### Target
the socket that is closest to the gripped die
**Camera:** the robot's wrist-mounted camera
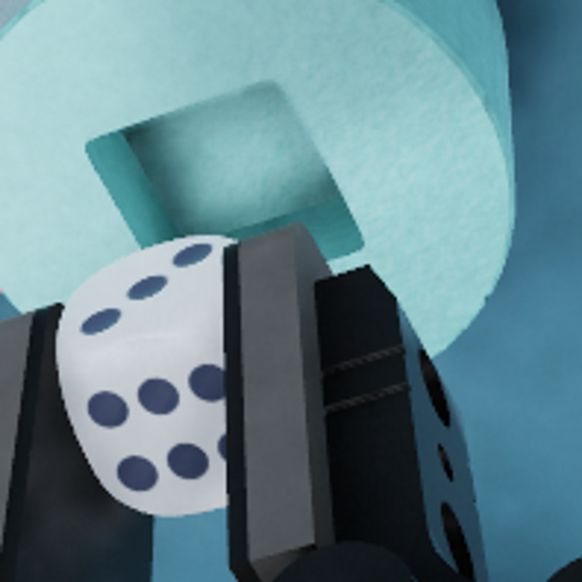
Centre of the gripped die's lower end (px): [194, 320]
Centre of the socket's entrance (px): [224, 195]
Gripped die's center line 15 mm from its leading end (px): [178, 409]
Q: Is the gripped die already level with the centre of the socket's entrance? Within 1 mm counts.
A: No
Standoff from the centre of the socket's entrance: 20 mm
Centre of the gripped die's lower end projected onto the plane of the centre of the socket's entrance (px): [215, 192]
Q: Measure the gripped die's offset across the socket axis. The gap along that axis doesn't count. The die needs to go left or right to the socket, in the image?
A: Right
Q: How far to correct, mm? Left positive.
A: -1 mm
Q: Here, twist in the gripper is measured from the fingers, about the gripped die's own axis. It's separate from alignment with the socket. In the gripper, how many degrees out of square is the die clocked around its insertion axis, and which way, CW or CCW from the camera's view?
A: 2° CW
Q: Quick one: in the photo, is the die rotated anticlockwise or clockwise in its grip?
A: It's rotated clockwise in its grip.
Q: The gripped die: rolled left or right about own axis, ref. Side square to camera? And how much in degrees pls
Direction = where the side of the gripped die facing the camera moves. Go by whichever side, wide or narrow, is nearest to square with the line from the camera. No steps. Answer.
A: Left, 31°
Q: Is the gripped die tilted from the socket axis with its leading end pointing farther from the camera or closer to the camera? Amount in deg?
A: Farther, 9°
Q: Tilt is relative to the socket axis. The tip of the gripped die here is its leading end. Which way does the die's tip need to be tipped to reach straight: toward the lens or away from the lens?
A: Toward the lens, by 9°.
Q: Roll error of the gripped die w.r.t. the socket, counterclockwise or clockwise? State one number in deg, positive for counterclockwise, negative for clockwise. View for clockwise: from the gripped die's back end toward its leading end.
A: -3
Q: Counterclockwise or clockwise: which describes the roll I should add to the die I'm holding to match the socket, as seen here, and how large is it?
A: Counterclockwise, 3°.
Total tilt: 9°
